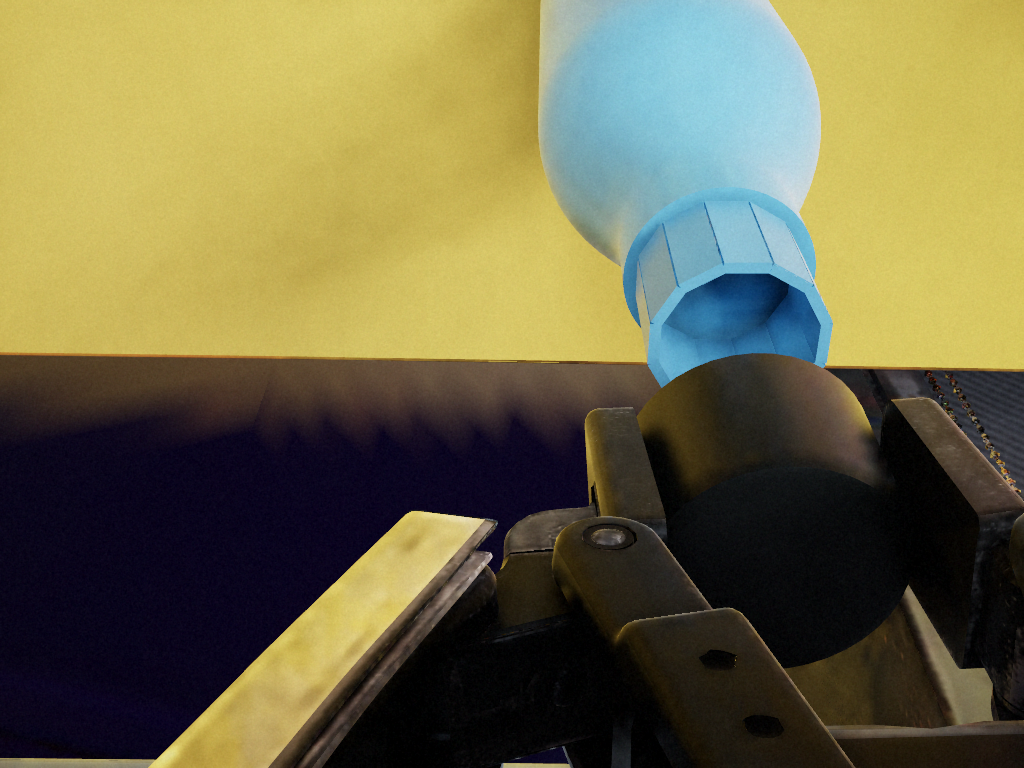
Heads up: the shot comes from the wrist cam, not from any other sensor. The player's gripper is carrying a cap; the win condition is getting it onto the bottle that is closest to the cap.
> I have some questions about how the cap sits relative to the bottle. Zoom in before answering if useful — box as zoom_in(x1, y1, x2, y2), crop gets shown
zoom_in(390, 60, 960, 630)
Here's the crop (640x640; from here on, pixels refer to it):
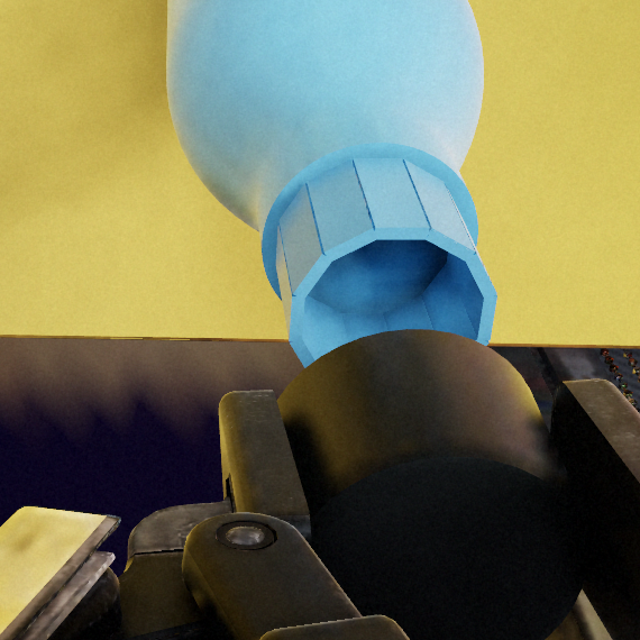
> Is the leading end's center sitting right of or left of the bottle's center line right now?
left
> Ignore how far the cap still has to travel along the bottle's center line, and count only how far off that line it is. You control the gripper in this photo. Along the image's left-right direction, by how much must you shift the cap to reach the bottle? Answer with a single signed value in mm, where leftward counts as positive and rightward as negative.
-4.1 mm
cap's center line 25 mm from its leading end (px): (435, 569)
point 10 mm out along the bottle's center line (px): (402, 354)
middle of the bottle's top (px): (392, 319)
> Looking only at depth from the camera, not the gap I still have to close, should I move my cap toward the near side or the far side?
Toward the near side.
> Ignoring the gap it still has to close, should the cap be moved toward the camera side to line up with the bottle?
Yes
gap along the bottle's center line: 28.8 mm
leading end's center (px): (398, 446)
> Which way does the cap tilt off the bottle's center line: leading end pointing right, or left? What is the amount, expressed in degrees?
left, 1 deg
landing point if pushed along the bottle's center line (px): (368, 336)
